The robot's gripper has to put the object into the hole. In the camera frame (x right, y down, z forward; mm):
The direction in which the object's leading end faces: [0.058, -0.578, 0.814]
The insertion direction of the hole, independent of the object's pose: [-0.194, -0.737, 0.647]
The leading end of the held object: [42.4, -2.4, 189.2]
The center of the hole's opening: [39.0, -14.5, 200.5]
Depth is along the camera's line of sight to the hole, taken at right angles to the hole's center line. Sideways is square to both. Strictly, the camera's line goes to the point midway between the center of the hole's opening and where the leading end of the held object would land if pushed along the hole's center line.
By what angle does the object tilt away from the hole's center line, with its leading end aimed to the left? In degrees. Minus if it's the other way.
-7.1

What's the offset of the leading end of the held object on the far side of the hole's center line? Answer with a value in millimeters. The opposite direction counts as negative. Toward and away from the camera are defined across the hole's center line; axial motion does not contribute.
-0.4

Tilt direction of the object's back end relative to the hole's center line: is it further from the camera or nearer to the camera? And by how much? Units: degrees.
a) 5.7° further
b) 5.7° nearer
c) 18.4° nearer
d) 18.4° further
c
